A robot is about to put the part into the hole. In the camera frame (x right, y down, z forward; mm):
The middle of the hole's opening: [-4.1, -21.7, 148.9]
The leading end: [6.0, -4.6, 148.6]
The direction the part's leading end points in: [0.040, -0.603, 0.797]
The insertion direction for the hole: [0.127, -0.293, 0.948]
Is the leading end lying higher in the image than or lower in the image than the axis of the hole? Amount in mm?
lower, 16 mm
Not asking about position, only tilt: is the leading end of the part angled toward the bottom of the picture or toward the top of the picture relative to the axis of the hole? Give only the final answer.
up
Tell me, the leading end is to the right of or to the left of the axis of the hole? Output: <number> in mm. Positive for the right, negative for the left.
11
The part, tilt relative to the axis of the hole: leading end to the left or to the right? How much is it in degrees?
left, 5°
